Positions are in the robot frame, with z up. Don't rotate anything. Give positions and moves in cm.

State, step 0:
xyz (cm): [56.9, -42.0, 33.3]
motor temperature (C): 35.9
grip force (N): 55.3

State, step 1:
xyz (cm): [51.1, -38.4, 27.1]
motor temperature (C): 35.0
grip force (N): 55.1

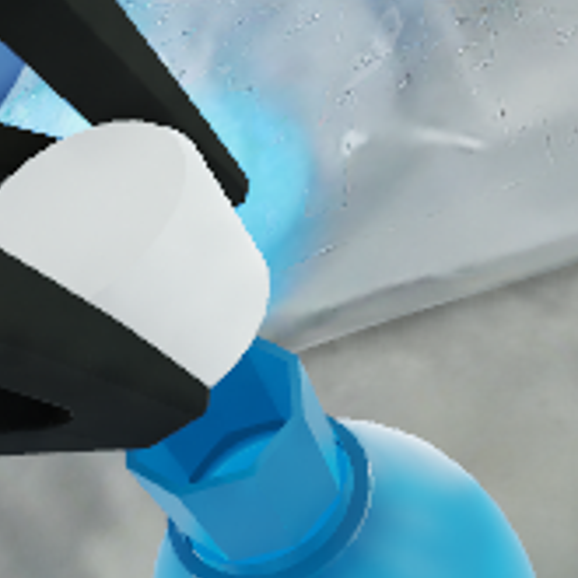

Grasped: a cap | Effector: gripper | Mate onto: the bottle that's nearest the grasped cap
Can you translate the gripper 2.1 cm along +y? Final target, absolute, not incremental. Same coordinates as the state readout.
[51.1, -36.3, 27.1]
